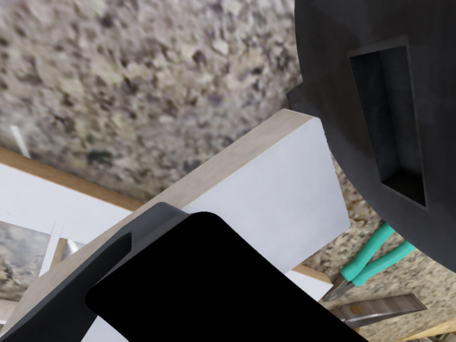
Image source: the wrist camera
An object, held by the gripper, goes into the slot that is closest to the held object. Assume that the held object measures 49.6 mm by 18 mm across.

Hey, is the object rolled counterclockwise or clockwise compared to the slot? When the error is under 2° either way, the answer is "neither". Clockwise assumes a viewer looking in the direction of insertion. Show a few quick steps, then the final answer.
Across its leading end, its midline runs from [301, 109] to [337, 214]
Matched to the slot, that would run from [296, 108] to [341, 217]
So it's rolled about 7° clockwise
Final answer: Clockwise
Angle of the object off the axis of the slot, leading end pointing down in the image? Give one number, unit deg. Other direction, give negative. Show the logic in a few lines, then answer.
Leading end at [323, 172]
50 mm back along its center line: [210, 251]
If it were straight, that would be at [210, 242]
The difference has a component of 7.7 px down in the image
At about 2.67 px/mm, that's 7.7 / 2.67 = 2.9 mm
Its rear end leans asin(2.9 / 50) = 3° that way, so its leading end points up in the image
Final answer: -3
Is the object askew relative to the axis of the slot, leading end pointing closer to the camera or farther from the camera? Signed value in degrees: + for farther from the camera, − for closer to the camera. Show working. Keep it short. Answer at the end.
Leading end at [323, 172]
50 mm back along its center line: [210, 251]
If it were straight, that would be at [210, 242]
The difference has a component of 5.9 px closer to the camera
At about 1.04 px/mm, that's 5.9 / 1.04 = 5.7 mm
Its rear end leans asin(5.7 / 50) = 7° that way, so its leading end points farther from the camera
Final answer: 7
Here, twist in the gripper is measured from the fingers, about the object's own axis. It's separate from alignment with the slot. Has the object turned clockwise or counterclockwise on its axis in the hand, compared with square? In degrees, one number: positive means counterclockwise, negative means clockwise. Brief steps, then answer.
Across its leading end, its midline runs from [301, 109] to [337, 214]
Square in the fingers, that would run from [298, 108] to [340, 217]
So it's rolled about 5° clockwise
Final answer: -5
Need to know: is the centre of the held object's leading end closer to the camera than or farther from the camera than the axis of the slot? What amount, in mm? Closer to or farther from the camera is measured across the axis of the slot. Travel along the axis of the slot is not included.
Closer, 0.2 mm
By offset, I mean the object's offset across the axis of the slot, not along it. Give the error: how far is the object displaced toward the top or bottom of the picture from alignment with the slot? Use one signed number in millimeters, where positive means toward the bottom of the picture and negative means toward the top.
-1.6 mm
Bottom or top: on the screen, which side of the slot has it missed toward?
top
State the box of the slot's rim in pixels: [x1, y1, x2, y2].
[349, 44, 426, 207]
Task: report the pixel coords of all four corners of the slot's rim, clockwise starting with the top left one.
[349, 57], [405, 44], [426, 207], [381, 182]
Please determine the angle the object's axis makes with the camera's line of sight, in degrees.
70°
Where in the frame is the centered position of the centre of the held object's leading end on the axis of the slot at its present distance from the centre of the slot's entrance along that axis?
[325, 176]
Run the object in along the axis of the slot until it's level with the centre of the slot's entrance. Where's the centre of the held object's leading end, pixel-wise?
[387, 132]
